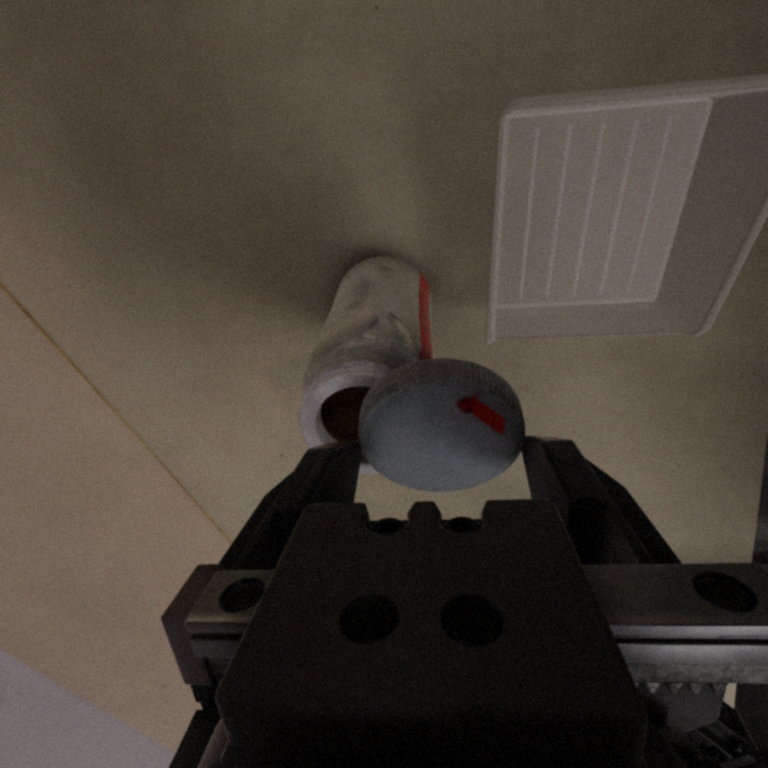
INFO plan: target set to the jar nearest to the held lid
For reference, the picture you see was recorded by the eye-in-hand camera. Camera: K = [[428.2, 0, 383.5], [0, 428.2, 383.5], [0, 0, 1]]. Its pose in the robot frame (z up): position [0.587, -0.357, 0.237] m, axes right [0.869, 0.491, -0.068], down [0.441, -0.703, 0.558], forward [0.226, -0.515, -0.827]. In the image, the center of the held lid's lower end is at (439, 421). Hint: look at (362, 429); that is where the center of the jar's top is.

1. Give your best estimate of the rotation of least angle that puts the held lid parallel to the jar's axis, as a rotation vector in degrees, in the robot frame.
[-5, -3, 0]
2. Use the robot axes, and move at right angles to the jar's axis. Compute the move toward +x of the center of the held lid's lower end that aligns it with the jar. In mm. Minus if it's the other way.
-18
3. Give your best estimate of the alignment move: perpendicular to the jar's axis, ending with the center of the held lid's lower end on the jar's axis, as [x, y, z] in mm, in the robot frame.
[-18.3, -19.0, 0.0]
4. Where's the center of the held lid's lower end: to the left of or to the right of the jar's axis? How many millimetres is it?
25 mm right
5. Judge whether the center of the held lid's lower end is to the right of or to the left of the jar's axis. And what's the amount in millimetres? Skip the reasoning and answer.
25 mm right
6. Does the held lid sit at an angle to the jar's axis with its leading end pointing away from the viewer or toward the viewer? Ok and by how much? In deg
5° toward
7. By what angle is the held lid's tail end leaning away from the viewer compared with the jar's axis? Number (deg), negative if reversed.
5
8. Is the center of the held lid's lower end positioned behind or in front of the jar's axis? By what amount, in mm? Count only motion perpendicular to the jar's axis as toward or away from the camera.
8 mm in front
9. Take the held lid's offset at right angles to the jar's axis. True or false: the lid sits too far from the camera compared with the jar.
False
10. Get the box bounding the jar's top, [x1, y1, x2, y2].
[298, 374, 426, 475]
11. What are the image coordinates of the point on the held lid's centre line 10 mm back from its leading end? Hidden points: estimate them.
(440, 445)
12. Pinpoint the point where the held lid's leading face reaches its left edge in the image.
(360, 417)
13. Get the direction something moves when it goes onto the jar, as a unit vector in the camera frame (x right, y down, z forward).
[0.07, -0.56, 0.83]
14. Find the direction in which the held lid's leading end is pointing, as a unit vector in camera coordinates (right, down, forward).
[0.07, -0.63, 0.77]
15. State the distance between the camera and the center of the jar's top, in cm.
14.6 cm
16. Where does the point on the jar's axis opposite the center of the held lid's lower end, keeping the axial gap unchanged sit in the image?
(361, 436)
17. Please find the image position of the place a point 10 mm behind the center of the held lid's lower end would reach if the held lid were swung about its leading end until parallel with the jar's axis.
(440, 442)
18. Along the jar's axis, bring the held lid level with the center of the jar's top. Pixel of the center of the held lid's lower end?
(438, 415)
